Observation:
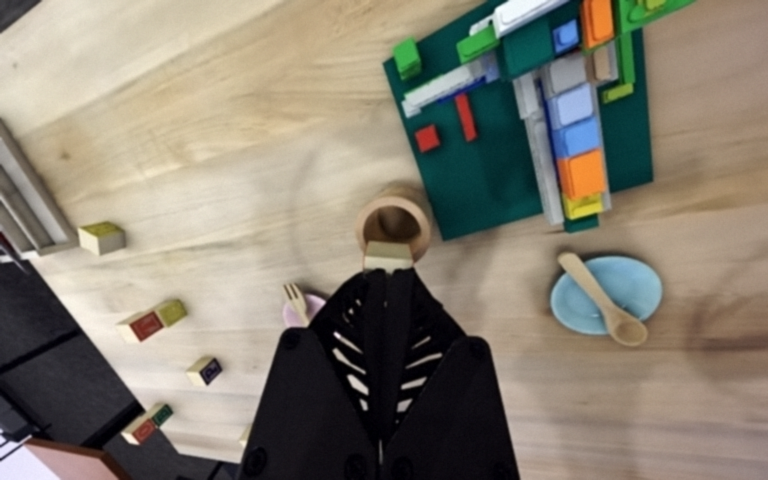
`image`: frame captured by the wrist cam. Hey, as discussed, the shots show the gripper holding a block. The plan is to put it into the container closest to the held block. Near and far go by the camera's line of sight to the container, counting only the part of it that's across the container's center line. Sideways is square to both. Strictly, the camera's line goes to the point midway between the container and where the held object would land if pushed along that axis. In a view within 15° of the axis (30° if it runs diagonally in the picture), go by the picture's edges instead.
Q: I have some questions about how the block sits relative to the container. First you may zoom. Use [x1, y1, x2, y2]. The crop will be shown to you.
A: [320, 190, 460, 330]
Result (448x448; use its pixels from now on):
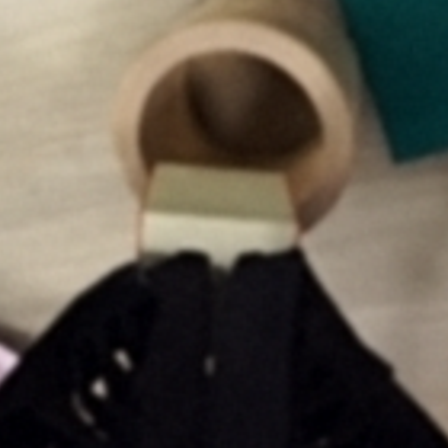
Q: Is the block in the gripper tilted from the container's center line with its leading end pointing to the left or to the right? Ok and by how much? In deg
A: left, 9°
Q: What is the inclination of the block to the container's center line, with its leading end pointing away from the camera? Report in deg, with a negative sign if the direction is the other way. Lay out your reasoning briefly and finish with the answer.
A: Leading end at (215, 227)
20 mm back along its center line: (214, 267)
If it were straight, that would be at (195, 270)
The difference has a component of 10.3 px nearer to the camera
At about 4.24 px/mm, that's 10.3 / 4.24 = 2.4 mm
Its rear end leans asin(2.4 / 20) = 7° that way, so its leading end points further from the camera
Final answer: 7
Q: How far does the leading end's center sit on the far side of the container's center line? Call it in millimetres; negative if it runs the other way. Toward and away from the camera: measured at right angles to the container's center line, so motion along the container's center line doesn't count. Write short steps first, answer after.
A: Leading end at (215, 227), container at (228, 143)
Gap along the axis ≈ 12.2 mm
Pushed straight in, it lands at (225, 205)
Its miss has a component of 57.3 px further from the camera
Scale that way ≈ 3.81 px/mm
Offset = 57.3 / 3.81 = 15.0 mm
Final answer: 15.0
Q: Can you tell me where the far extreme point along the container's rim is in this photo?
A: (191, 218)
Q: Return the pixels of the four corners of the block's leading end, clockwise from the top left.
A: (153, 162), (288, 173), (274, 289), (146, 279)
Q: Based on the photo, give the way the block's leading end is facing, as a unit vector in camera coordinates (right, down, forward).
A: [0.02, -0.31, 0.95]
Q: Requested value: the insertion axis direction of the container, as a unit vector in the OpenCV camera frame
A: [0.21, -0.35, 0.91]
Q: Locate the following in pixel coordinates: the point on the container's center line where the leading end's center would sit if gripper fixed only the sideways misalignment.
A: (218, 161)
